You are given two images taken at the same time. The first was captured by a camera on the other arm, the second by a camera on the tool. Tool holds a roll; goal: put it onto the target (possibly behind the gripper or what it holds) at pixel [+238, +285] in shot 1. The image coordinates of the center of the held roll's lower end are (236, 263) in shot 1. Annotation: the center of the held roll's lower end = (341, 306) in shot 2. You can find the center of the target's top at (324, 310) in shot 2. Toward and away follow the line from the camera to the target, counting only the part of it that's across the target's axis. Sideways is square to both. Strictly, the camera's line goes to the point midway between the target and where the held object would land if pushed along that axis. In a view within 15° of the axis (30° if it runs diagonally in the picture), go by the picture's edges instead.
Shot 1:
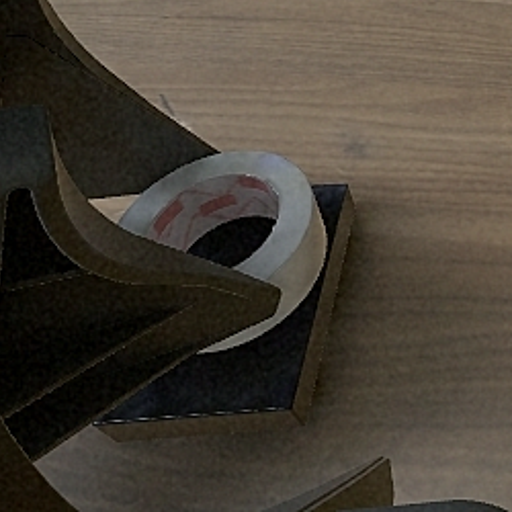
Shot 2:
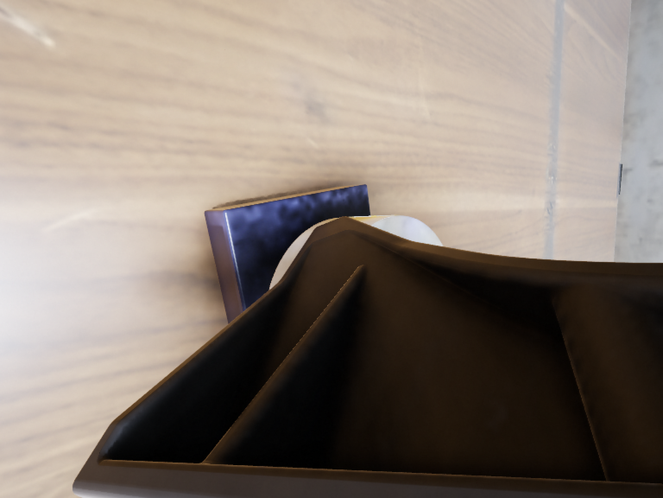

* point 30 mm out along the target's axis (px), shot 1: (211, 245)
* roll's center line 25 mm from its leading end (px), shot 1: (216, 227)
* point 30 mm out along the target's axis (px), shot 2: (379, 329)
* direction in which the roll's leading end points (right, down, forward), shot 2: [-0.66, -0.04, 0.75]
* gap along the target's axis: 10.3 mm
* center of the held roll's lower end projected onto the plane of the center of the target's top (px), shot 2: (324, 301)
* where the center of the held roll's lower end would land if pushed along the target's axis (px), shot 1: (244, 276)
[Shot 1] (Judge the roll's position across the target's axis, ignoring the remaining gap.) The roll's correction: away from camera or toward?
Toward the camera.
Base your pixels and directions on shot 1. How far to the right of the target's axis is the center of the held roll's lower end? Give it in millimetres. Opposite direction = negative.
3.2
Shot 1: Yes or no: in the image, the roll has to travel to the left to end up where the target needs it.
Yes
